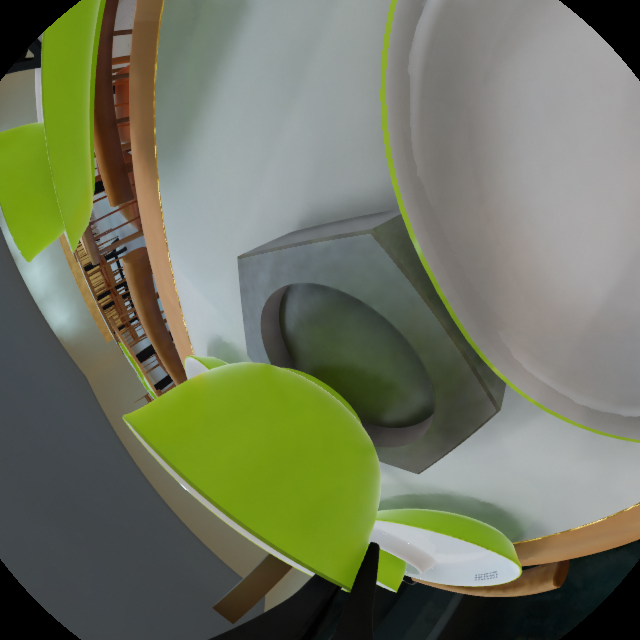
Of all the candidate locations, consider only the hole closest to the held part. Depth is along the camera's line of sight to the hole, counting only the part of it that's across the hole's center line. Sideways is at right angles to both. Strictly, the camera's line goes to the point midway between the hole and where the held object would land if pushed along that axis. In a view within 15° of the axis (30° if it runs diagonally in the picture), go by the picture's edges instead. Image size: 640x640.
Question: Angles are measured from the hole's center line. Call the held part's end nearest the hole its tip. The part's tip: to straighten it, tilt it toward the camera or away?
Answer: Toward, by 5.9°.
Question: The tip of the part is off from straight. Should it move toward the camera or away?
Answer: toward
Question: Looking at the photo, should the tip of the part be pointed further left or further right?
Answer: It should be pointed further right.
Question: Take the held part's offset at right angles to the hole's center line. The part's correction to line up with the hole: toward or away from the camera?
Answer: Toward
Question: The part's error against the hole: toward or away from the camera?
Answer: Away
